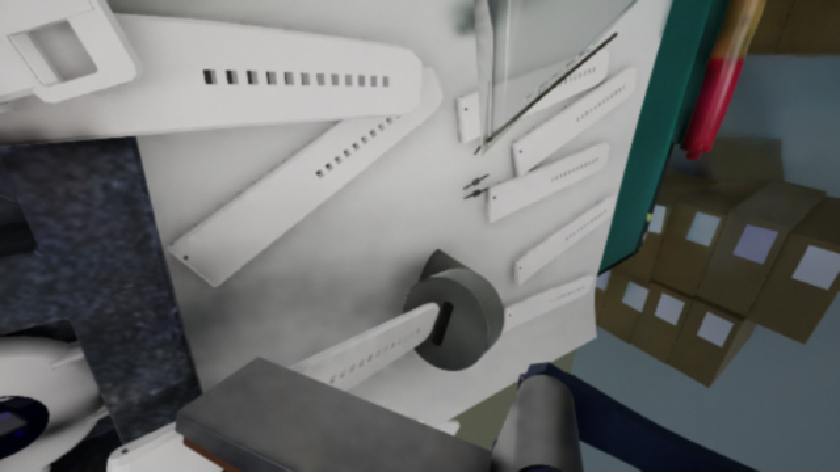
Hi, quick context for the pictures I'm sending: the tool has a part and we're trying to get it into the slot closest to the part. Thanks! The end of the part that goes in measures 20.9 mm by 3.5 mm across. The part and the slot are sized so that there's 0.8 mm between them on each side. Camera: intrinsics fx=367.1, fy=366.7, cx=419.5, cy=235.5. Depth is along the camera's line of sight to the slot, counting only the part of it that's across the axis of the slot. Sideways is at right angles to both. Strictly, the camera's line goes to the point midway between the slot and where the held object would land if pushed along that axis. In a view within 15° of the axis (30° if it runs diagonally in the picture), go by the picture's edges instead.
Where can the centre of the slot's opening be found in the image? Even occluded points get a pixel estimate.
x=442, y=324

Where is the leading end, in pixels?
x=434, y=317

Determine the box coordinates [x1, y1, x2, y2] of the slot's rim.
[430, 299, 454, 347]

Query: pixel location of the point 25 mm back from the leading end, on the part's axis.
x=404, y=335

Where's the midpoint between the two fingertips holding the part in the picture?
x=224, y=448

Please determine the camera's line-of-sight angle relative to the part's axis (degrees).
34

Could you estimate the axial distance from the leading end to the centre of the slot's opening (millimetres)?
0.9

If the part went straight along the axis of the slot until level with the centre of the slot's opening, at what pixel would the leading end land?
x=435, y=317

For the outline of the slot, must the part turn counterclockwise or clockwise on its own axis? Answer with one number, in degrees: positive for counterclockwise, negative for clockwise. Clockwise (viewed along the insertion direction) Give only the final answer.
3
